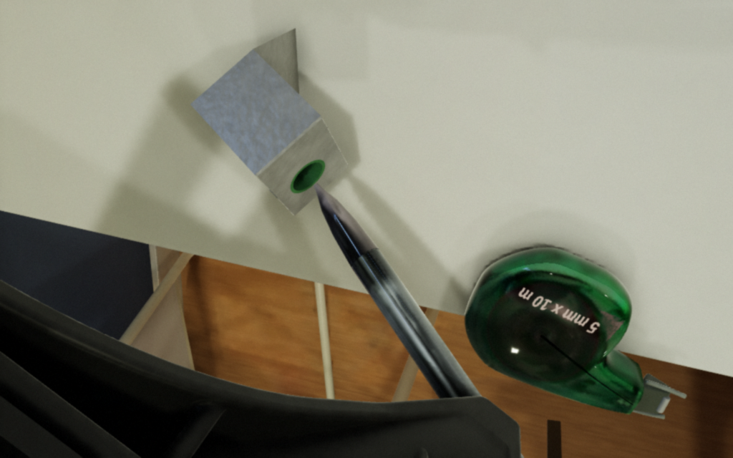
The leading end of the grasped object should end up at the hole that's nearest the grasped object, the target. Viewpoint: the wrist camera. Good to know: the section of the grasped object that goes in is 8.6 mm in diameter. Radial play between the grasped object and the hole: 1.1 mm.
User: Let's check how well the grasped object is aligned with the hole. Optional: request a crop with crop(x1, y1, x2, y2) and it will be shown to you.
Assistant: crop(280, 130, 430, 280)
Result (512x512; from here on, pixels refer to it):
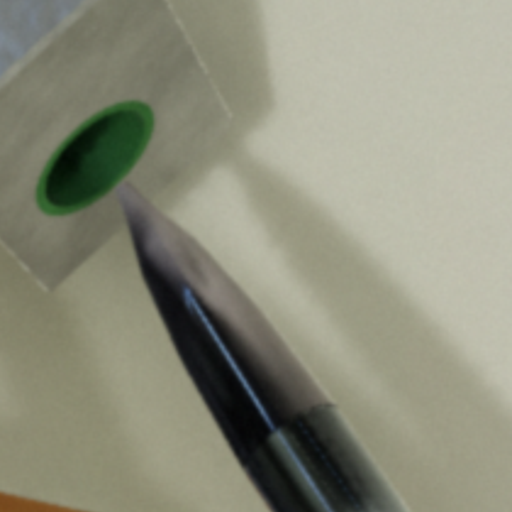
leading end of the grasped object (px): (122, 186)
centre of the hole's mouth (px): (95, 159)
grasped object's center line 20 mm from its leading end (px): (250, 374)
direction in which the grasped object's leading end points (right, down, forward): [-0.54, -0.77, 0.34]
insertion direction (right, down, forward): [-0.65, -0.68, 0.34]
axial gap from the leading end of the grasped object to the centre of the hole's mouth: 5.4 mm
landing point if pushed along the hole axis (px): (81, 144)
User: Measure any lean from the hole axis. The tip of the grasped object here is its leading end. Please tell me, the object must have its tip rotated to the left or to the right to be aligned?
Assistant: To the left.
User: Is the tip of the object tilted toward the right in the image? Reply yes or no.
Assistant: yes
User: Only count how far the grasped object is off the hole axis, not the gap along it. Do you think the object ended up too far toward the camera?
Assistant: Yes
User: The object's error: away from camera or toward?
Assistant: Toward the camera.
